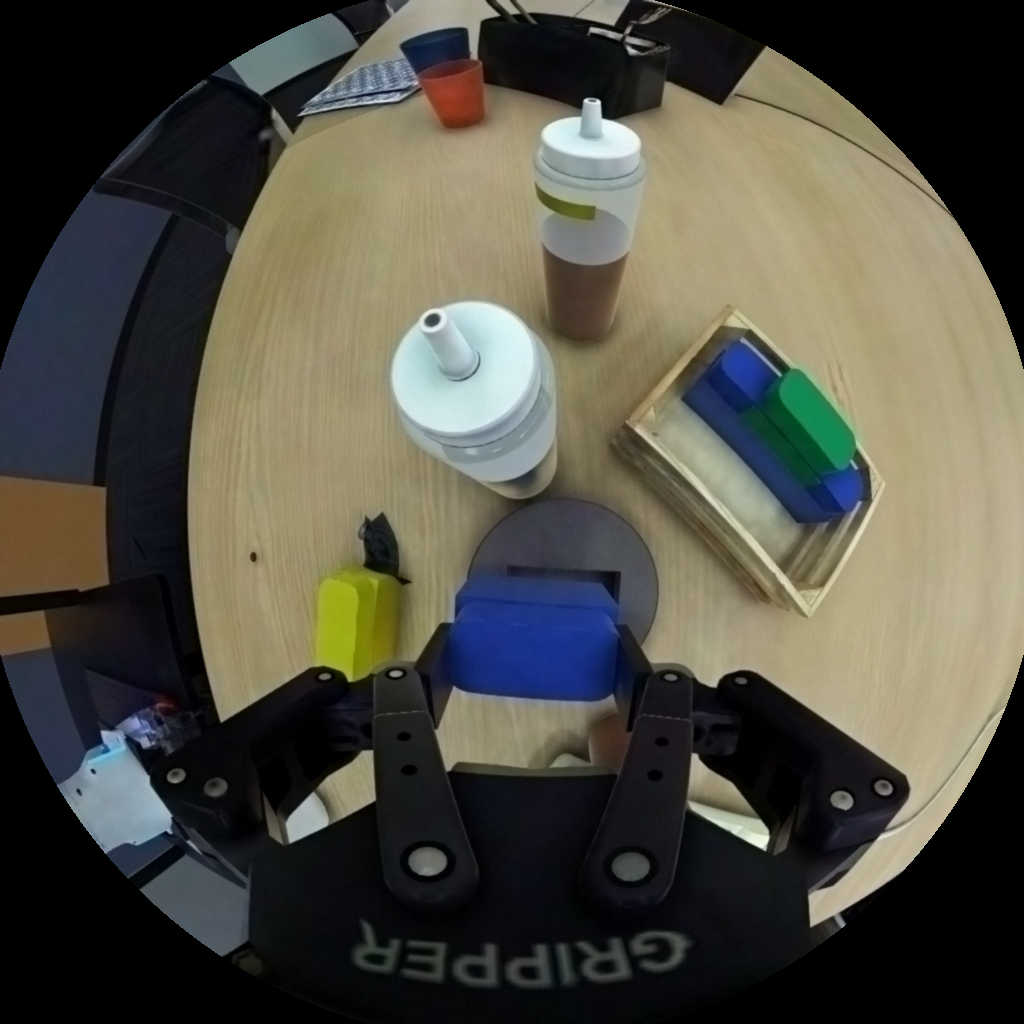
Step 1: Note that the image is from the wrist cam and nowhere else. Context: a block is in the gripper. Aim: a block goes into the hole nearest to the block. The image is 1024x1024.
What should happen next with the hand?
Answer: Swing the block's back end 4° left and 5° up in the image, pivoting on its leading end. Shift the block 14 mm right. Then slide it straight in.
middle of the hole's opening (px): (562, 597)
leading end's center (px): (534, 609)
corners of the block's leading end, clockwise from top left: (471, 572), (602, 583), (594, 642), (468, 632)

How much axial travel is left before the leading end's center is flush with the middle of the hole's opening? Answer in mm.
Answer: Can't tell exactly from nearly end-on: about 14 to 35 mm. A look from the side would help.
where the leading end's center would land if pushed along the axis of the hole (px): (537, 597)
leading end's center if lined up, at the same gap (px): (563, 609)
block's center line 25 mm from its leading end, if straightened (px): (530, 622)
